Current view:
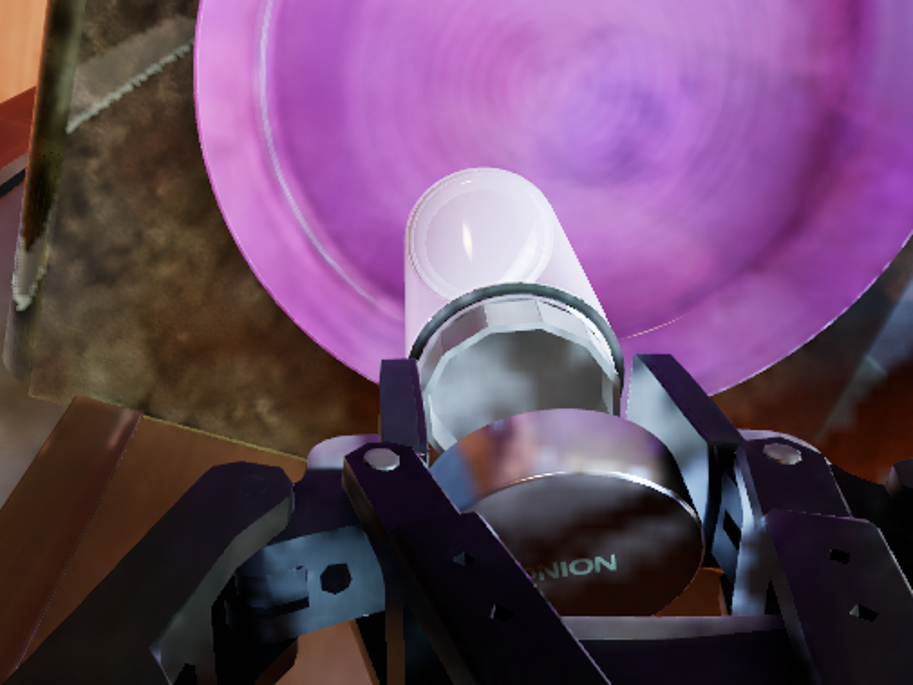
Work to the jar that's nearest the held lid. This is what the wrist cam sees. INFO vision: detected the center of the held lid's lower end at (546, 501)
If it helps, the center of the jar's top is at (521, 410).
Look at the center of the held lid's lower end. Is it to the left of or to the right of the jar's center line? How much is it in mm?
Right, 0.6 mm
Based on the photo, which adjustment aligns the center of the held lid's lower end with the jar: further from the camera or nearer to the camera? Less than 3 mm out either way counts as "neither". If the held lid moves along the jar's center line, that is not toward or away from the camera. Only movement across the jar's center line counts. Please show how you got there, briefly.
Leading end at (546, 501), jar at (521, 410)
Gap along the axis ≈ 21.1 mm
Pushed straight on, it lands at (529, 428)
Its miss has a component of 19.8 px further from the camera
Scale that way ≈ 4.48 px/mm
Offset = 19.8 / 4.48 = 4.4 mm
Answer: Nearer
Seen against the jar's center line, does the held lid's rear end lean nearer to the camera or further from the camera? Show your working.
Leading end at (546, 501)
10 mm back along its center line: (559, 552)
If it were straight, that would be at (557, 543)
The difference has a component of 10.7 px further from the camera
At about 5.05 px/mm, that's 10.7 / 5.05 = 2.1 mm
Its rear end leans asin(2.1 / 10) = 12° that way, so its leading end points nearer to the camera
Answer: Further
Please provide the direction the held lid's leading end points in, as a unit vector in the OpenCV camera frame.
[0.00, -0.57, 0.82]
